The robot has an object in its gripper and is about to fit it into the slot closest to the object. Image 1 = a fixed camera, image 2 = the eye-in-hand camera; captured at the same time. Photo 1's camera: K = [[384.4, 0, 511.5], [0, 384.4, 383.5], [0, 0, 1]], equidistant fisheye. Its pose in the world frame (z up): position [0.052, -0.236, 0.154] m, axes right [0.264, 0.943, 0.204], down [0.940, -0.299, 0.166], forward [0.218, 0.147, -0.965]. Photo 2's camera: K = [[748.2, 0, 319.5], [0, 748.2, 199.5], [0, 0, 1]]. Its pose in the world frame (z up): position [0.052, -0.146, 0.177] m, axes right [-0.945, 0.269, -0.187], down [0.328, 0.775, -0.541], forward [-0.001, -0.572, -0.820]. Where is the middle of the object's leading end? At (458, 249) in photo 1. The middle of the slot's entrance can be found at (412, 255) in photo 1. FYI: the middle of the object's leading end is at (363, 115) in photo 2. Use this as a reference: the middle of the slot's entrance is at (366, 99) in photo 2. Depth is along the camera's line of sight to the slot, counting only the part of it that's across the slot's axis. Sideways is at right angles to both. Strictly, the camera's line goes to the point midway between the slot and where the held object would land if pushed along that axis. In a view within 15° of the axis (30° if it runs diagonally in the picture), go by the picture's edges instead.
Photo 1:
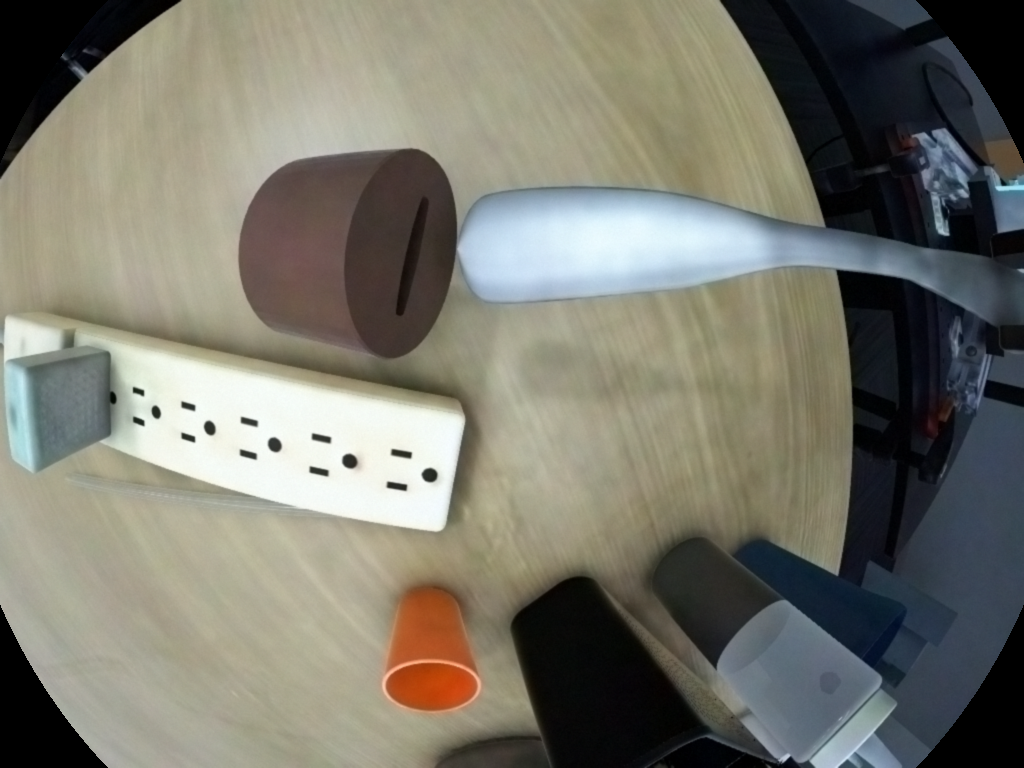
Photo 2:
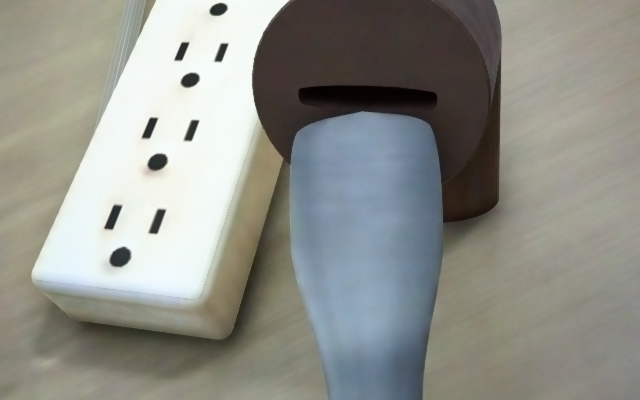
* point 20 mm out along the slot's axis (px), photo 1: (503, 267)
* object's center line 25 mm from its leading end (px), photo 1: (590, 241)
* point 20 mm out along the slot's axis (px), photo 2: (340, 150)
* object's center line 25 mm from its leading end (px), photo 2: (364, 196)
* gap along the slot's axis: 11 mm
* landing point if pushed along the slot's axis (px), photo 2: (376, 90)
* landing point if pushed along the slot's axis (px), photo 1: (410, 244)

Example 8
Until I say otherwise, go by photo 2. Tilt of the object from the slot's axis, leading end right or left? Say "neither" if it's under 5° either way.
left

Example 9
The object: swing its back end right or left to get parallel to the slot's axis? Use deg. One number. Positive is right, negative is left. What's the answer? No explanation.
-12

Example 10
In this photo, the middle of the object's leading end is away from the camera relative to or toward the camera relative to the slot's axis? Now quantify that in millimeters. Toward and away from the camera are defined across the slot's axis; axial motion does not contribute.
3 mm toward

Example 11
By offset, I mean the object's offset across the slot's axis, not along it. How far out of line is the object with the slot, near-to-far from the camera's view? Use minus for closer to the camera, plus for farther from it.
-3 mm

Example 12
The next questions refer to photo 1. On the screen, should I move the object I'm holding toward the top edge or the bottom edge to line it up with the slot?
bottom
